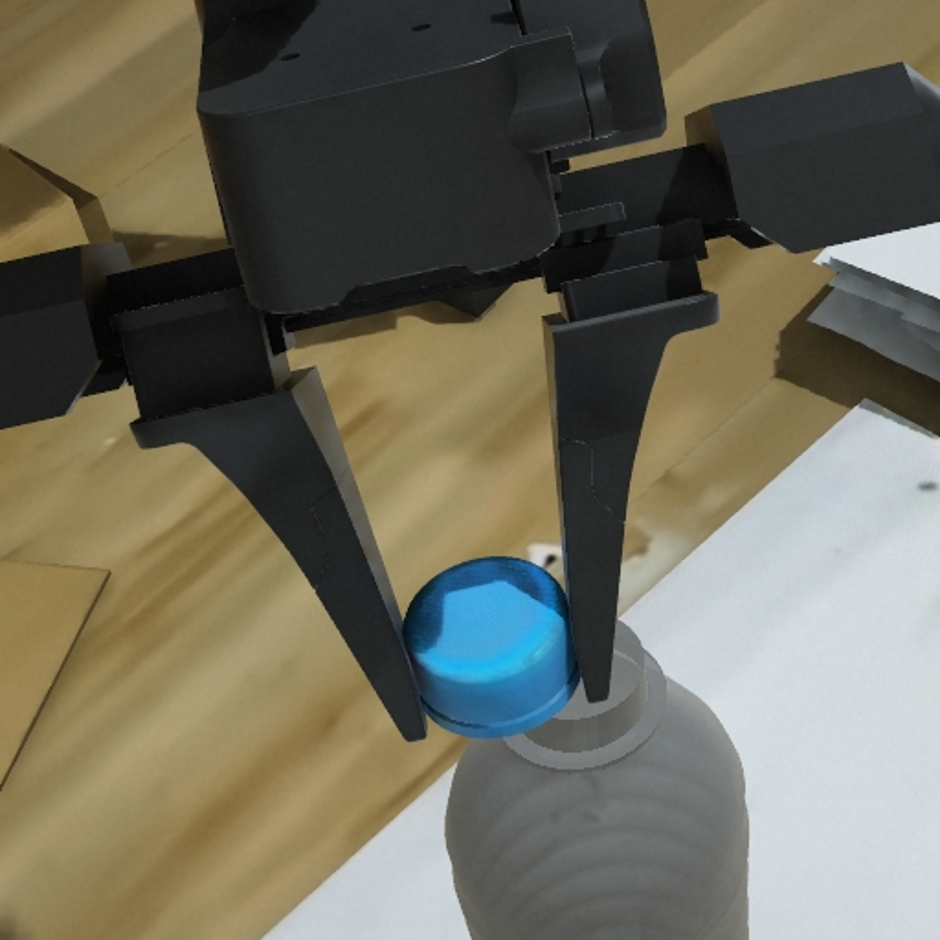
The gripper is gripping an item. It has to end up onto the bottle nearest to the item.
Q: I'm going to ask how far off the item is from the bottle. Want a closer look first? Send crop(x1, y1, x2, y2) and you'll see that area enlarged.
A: crop(260, 360, 790, 890)
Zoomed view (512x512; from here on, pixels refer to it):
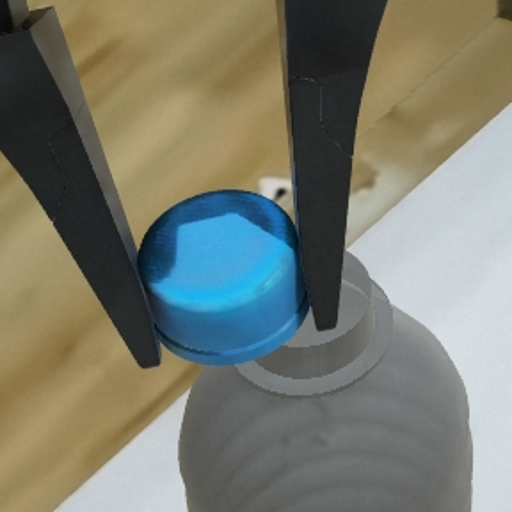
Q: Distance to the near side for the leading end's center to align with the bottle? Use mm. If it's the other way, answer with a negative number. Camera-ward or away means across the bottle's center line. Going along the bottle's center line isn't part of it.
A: -1.1
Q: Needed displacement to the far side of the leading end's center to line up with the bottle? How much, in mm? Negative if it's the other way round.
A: 1.1
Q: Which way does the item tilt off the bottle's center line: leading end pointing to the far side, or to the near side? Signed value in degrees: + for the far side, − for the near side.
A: -3
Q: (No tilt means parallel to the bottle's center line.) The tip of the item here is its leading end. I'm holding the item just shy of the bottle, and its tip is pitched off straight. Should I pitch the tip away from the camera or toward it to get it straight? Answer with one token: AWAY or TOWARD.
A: AWAY
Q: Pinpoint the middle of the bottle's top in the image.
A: (305, 293)
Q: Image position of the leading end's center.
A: (230, 301)
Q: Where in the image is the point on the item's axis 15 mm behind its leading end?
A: (215, 249)
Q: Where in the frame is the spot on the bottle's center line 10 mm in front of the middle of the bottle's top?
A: (298, 261)
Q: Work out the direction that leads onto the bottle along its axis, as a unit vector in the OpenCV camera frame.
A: [0.17, 0.68, 0.71]
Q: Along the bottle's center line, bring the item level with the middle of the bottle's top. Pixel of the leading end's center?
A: (233, 314)
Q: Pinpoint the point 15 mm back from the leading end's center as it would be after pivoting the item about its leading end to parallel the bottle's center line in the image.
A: (218, 252)
